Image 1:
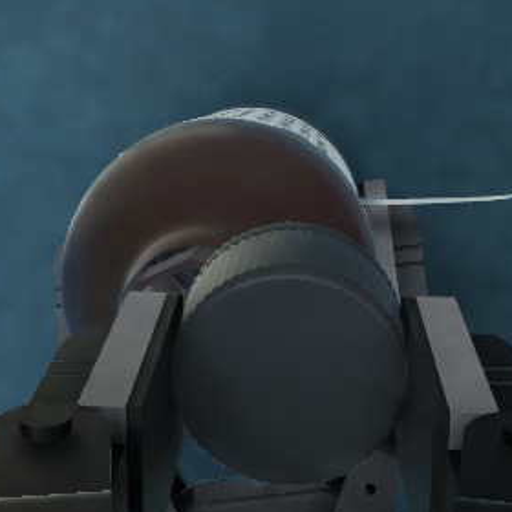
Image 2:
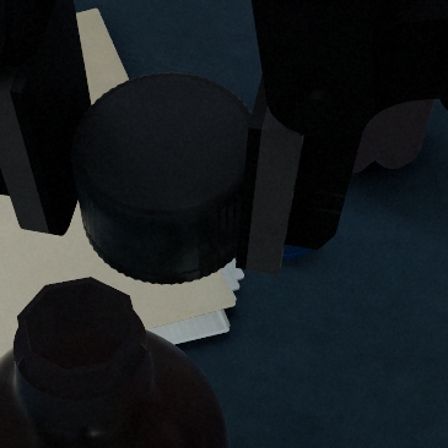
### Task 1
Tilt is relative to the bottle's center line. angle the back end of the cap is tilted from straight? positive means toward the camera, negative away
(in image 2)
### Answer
+8.9°

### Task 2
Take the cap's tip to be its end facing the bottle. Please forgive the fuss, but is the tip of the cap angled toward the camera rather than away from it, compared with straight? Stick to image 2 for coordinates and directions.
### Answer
No

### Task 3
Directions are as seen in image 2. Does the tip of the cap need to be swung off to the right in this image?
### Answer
No.

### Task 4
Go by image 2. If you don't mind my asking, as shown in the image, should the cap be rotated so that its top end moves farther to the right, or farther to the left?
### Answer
Its top end should move 2.9° farther to the right.

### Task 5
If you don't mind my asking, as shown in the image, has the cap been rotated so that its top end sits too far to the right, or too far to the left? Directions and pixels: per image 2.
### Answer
Its top end sits 2.9° too far to the left.

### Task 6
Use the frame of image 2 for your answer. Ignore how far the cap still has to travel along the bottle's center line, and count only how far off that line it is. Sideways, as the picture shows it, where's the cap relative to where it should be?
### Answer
Too far right

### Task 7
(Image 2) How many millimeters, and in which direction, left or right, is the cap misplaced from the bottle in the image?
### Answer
17.7 mm, right

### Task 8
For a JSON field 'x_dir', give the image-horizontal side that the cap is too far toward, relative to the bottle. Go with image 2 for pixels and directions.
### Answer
right

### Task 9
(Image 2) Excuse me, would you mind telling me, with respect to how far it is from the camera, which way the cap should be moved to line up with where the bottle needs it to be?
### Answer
Nearer the camera

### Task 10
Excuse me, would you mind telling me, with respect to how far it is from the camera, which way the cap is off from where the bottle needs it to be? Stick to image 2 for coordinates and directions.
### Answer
Too far from the camera
